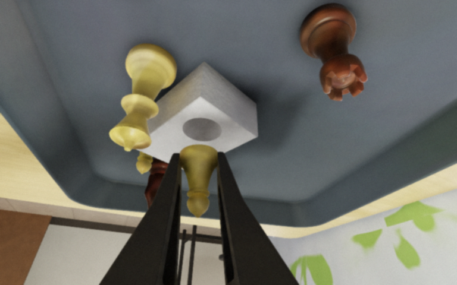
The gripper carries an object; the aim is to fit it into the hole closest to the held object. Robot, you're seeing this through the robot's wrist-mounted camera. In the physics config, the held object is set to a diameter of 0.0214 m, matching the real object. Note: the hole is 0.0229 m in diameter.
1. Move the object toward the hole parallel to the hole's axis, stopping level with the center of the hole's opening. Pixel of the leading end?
(201, 130)

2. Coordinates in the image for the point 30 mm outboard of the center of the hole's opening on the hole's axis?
(197, 177)

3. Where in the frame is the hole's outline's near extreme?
(203, 118)

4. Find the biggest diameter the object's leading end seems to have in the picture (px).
40

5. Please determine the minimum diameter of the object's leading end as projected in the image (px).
20

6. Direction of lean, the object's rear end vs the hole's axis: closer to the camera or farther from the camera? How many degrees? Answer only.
1 deg closer

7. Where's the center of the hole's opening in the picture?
(202, 130)

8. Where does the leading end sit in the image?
(199, 154)

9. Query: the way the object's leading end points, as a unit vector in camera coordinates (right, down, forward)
[-0.05, -0.83, 0.56]

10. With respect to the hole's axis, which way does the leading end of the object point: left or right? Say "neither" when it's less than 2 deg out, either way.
Left

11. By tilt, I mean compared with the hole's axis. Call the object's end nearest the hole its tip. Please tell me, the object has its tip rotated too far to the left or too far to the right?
Too far to the left.

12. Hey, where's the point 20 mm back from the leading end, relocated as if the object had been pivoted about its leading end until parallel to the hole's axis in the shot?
(195, 188)

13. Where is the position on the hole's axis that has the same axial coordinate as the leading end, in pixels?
(199, 154)

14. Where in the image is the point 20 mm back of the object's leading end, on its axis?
(198, 188)
